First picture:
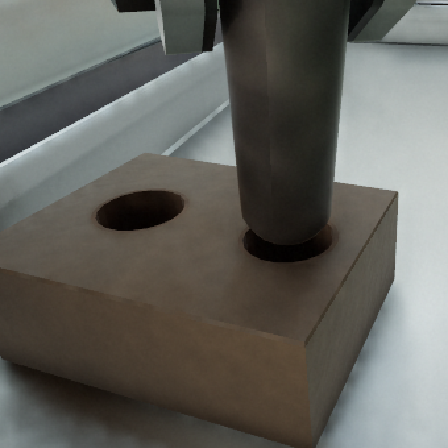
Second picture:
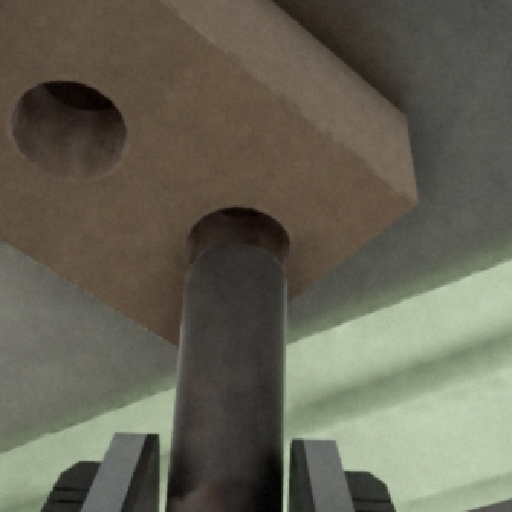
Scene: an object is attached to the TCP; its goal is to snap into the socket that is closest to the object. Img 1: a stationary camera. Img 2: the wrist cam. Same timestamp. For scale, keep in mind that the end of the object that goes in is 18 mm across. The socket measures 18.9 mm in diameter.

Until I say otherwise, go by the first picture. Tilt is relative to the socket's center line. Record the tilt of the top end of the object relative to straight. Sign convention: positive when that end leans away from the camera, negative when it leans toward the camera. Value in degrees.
-16°
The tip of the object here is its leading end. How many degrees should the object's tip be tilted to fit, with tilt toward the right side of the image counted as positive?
3°
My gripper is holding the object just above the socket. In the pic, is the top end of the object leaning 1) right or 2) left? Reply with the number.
1
